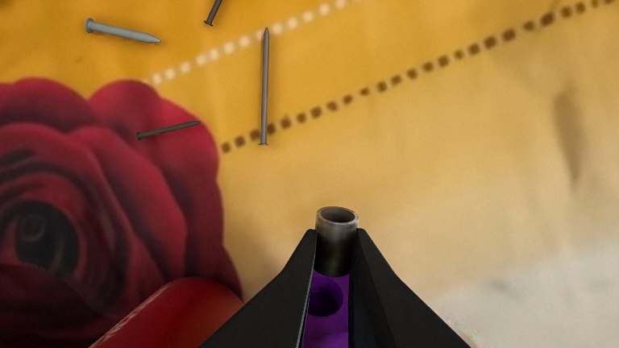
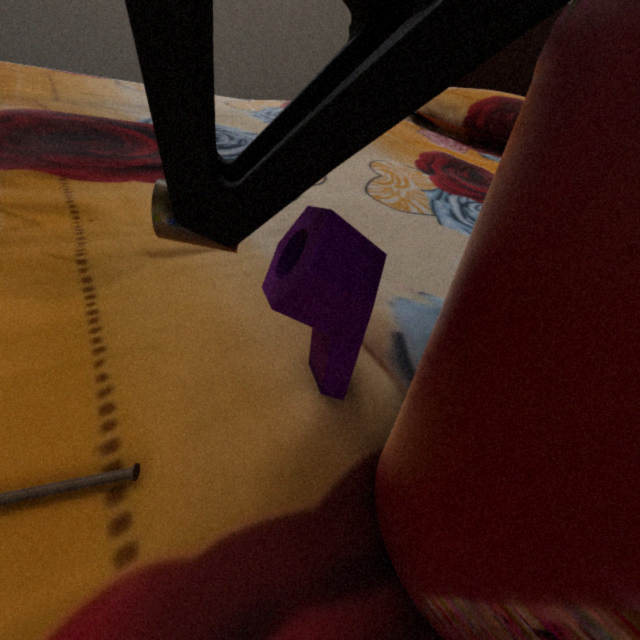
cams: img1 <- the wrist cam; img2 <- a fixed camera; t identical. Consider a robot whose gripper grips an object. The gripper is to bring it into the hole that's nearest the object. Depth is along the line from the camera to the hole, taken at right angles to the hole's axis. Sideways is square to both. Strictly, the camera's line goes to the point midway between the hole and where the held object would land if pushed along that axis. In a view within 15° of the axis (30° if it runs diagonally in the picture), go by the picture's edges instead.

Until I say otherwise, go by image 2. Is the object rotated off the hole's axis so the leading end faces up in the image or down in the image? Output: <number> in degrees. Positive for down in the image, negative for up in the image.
-19

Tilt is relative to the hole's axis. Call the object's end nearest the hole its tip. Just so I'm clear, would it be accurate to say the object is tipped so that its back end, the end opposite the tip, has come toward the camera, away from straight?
No

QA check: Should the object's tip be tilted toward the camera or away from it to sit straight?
The tip should be tilted 7° away from the camera.

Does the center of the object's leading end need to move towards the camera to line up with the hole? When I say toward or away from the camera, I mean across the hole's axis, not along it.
Yes

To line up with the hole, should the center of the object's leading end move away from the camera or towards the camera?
Towards
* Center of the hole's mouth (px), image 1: (320,295)
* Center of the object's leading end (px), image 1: (331,265)
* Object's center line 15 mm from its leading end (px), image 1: (336,228)
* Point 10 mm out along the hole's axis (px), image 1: (322,279)
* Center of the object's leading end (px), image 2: (239,227)
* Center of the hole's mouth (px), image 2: (290,253)
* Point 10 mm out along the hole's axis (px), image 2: (262,236)
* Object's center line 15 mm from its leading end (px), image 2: (182,214)
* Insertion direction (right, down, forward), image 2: [0.77, 0.36, 0.52]
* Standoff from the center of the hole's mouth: 16.0 mm
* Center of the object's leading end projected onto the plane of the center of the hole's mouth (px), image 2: (285,255)
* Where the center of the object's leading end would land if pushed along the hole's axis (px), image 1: (328,291)

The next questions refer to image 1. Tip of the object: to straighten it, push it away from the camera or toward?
Away

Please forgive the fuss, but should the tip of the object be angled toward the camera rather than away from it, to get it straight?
No
